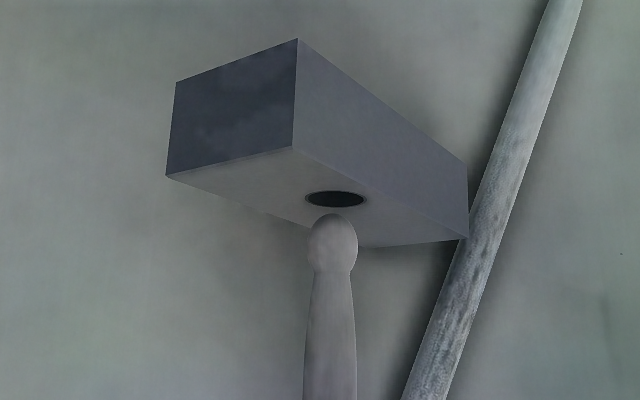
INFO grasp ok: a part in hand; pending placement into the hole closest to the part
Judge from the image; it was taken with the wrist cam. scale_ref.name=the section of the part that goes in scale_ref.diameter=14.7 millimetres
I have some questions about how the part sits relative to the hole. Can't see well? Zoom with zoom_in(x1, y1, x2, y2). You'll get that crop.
zoom_in(250, 130, 490, 370)
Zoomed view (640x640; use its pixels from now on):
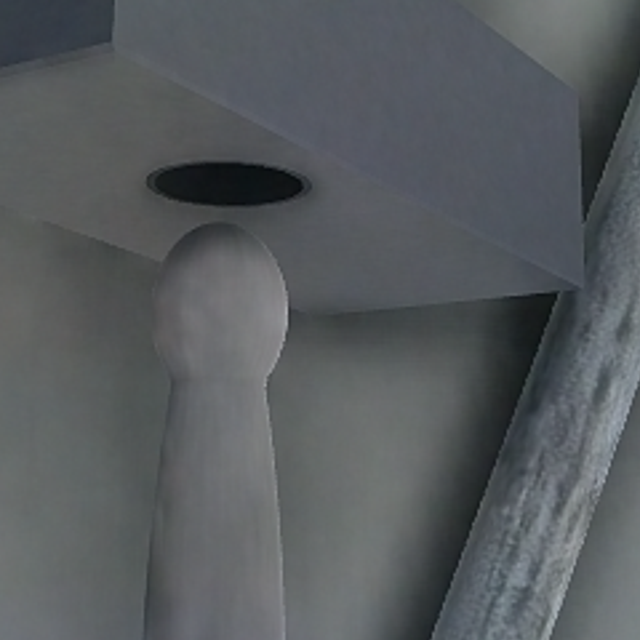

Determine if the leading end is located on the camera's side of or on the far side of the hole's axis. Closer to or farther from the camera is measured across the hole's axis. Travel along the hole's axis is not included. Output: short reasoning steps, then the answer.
Leading end at [220, 223], hole at [228, 185]
Gap along the axis ≈ 2.2 mm
Pushed straight in, it lands at [221, 203]
Its miss has a component of 19.0 px away from the camera
Scale that way ≈ 2.57 px/mm
Offset = 19.0 / 2.57 = 7.4 mm
Answer: Far side

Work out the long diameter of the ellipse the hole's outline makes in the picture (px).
149

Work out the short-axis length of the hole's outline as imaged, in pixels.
42

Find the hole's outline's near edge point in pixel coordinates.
[229, 163]

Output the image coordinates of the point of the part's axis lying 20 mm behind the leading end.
[217, 407]

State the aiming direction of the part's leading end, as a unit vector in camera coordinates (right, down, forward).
[0.02, -0.96, 0.27]

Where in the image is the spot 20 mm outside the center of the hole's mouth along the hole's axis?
[222, 375]

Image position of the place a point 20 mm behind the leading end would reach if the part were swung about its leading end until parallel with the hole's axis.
[214, 407]
